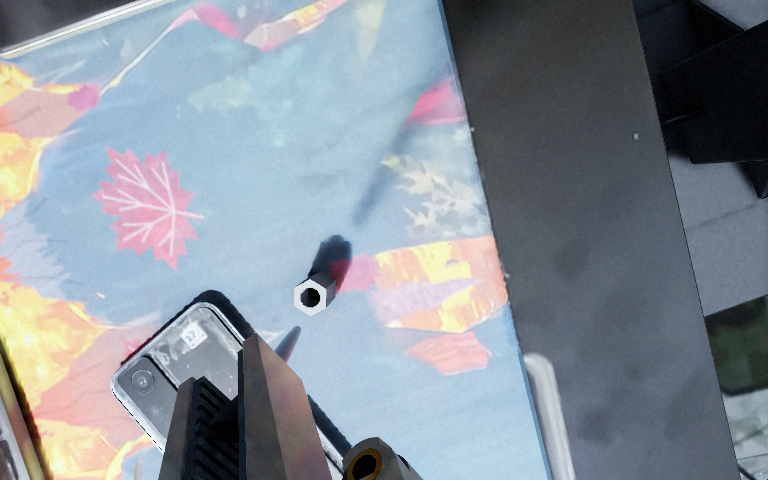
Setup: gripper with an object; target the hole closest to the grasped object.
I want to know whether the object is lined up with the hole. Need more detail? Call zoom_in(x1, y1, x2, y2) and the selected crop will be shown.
zoom_in(250, 270, 350, 370)
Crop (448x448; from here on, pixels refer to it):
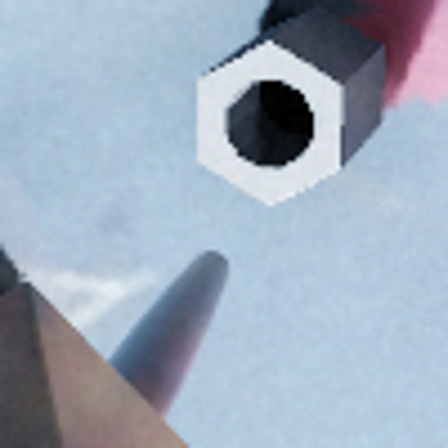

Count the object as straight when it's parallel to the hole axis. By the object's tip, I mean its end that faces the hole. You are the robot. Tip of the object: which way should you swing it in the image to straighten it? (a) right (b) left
a

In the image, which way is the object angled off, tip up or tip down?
Tip down

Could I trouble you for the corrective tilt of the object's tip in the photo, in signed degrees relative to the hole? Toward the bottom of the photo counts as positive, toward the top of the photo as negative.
-3°

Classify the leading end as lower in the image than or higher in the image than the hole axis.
lower

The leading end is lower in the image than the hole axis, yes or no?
yes
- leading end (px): (210,269)
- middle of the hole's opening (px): (269,123)
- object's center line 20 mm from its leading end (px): (176,324)
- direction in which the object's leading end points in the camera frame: [-0.02, -0.06, 1.00]
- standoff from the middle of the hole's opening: 23.4 mm
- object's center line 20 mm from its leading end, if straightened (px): (147,335)
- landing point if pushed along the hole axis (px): (271,206)
